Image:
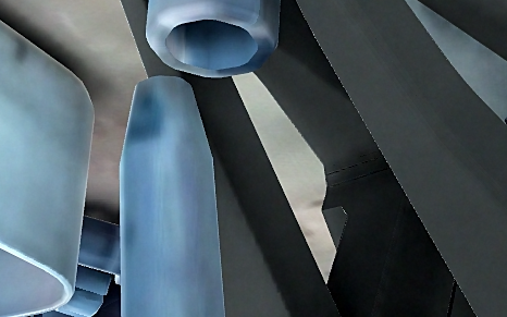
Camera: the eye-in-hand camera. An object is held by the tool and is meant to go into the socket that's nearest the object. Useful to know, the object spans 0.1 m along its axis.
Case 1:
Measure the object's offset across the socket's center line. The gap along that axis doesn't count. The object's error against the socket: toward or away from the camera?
Away
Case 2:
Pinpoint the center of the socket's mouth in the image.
(211, 44)
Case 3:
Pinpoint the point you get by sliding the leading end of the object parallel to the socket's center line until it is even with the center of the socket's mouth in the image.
(165, 63)
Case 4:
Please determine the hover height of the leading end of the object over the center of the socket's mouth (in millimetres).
3.6 mm
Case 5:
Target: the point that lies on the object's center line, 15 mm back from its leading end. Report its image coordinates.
(168, 213)
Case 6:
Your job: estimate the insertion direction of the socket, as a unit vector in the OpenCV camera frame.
[0.08, -0.76, 0.64]
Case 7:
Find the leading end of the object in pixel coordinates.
(162, 90)
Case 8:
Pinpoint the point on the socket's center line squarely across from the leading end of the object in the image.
(209, 72)
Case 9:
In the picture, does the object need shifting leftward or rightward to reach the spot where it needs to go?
It needs shifting rightward.
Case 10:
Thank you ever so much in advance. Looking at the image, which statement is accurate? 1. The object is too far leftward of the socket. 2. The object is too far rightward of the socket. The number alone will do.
1
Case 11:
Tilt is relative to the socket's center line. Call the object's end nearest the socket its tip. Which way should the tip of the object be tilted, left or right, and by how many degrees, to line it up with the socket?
Right, 7 degrees
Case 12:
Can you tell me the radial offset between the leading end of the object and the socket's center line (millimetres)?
7.1 mm
